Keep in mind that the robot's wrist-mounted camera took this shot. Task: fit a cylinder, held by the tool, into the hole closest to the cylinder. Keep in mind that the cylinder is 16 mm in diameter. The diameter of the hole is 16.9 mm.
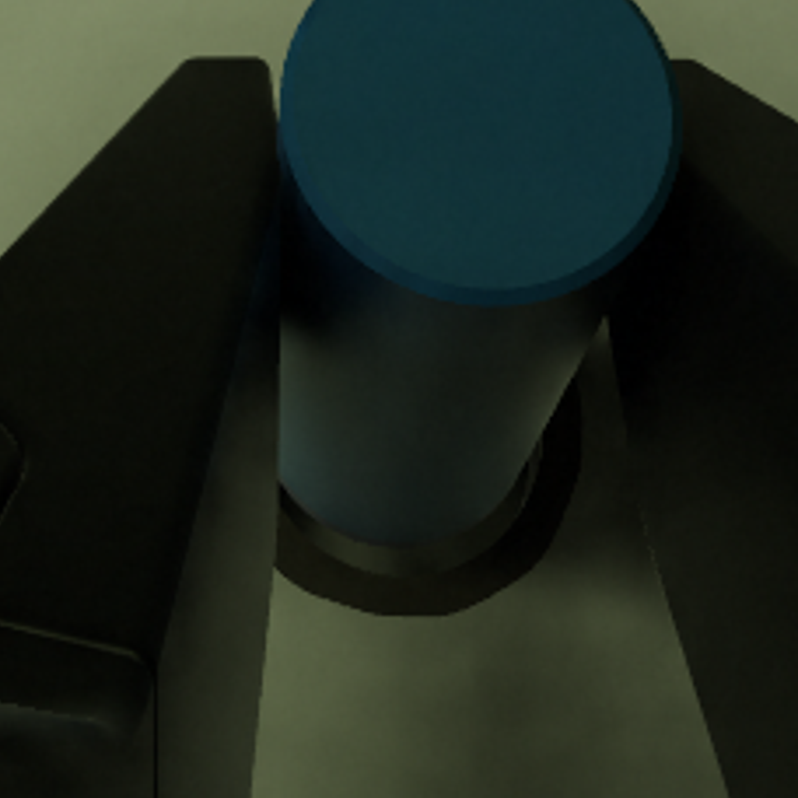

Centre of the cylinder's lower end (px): [393, 406]
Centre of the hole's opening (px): [399, 425]
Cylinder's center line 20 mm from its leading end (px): [421, 309]
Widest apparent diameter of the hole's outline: 297 px
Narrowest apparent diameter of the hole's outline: 282 px
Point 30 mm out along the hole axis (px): [433, 316]
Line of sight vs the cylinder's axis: 14°
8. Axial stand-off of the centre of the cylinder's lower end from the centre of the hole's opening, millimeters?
Unclear when looking along the axis: about 1 to 16 mm. A side view would settle it.
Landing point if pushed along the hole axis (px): [389, 420]
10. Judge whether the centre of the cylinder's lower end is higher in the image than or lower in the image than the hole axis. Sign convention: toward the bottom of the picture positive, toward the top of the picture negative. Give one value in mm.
-0.3
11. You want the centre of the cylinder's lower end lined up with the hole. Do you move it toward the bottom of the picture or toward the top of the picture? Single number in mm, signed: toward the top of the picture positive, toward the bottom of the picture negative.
-0.3
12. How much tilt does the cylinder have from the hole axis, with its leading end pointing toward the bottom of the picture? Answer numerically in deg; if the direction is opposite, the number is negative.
3
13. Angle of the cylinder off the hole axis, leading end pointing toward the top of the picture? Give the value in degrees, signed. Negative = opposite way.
-3
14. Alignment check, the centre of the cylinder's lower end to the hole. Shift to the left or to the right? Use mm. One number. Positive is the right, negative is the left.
0.6
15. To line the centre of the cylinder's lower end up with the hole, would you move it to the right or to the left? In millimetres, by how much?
0.6 mm right
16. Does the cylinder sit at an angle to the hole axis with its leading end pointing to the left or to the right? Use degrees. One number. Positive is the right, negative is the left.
-1
